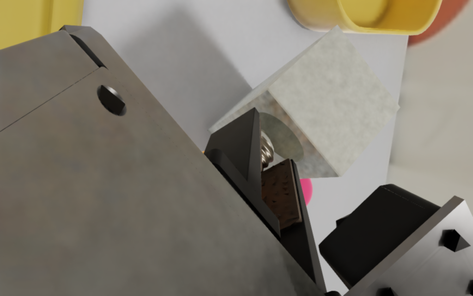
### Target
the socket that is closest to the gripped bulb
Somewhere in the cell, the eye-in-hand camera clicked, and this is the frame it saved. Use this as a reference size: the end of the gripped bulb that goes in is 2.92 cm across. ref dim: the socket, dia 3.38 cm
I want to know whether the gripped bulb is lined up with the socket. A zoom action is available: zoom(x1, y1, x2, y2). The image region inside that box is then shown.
zoom(190, 60, 310, 180)
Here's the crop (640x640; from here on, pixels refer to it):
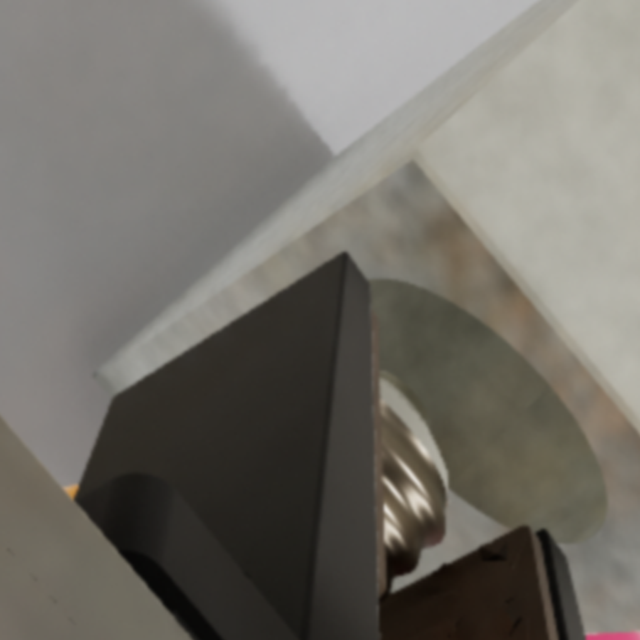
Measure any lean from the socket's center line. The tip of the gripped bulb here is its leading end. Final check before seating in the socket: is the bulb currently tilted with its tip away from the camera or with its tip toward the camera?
It is tilted with its tip 5° toward the camera.
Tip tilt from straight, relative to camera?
5° toward the camera.
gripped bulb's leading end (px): [406, 394]
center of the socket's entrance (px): [467, 415]
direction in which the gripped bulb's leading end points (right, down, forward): [0.70, -0.68, 0.23]
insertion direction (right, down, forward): [0.68, -0.66, 0.32]
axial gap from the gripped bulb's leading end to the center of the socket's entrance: 3.1 mm
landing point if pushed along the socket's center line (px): [427, 373]
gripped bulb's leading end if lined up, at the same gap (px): [446, 435]
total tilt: 5°
